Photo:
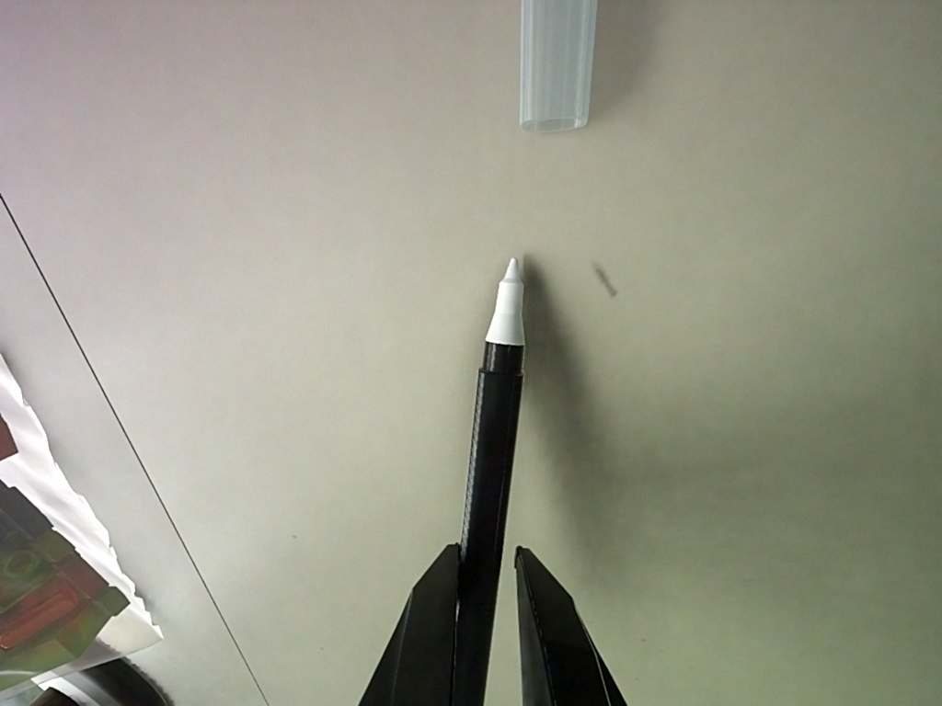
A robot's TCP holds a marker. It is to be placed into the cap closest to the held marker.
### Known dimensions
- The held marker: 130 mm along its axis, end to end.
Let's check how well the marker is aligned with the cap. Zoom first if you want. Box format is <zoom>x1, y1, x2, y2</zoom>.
<zoom>280, 0, 700, 420</zoom>
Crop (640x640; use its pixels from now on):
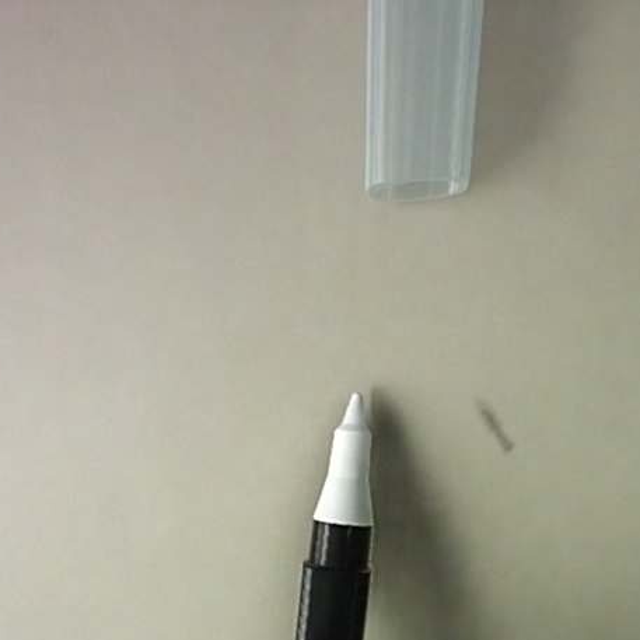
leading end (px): x=357, y=391
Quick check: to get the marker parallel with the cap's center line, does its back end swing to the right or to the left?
right
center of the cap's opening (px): x=417, y=190
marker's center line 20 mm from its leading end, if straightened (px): x=357, y=530
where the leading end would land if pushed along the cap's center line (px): x=358, y=203
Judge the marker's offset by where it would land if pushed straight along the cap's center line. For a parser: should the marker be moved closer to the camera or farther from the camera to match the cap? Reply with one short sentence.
It should be moved closer to the camera.
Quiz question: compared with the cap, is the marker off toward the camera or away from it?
Away from it
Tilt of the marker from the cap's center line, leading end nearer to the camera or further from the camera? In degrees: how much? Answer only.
17° further
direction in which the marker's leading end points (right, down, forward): [0.10, -0.99, -0.14]
